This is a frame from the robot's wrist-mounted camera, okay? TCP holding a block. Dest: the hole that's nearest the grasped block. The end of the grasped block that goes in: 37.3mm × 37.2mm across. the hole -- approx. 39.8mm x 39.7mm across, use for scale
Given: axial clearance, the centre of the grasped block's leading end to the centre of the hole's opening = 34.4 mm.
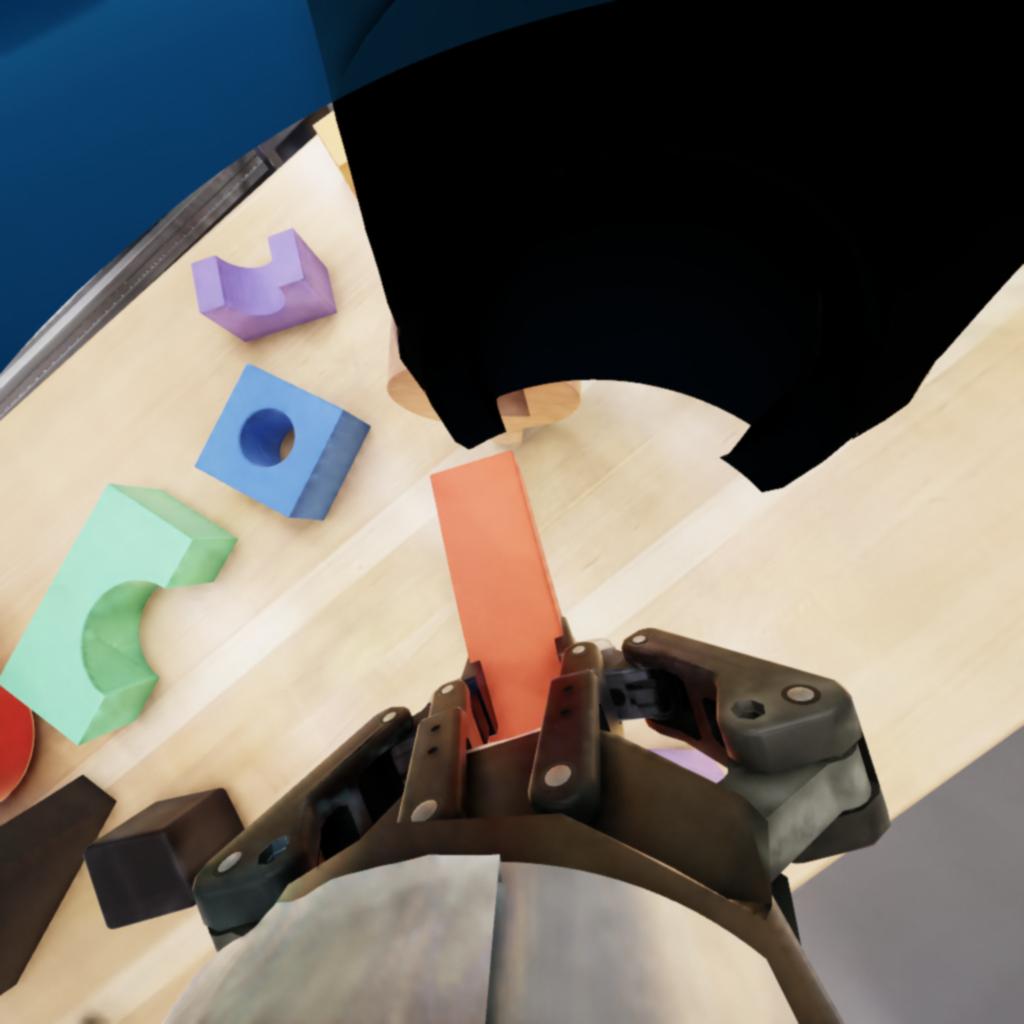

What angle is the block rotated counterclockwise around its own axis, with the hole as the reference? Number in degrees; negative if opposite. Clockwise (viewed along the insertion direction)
1
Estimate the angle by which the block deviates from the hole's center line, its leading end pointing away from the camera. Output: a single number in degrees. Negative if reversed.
14
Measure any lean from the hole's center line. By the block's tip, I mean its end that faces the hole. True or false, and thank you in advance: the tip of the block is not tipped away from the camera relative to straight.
False
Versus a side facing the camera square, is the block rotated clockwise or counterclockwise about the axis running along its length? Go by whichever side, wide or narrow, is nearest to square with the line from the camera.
Counterclockwise
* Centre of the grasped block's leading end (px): [480, 475]
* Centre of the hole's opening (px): [485, 403]
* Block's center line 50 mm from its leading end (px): [507, 580]
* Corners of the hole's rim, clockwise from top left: [430, 387], [523, 387], [530, 416], [454, 416]
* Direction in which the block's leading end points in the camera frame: [-0.25, -0.93, 0.26]
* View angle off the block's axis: 69°
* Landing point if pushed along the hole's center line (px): [483, 403]
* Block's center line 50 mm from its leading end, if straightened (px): [474, 584]
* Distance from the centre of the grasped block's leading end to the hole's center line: 0.08 cm
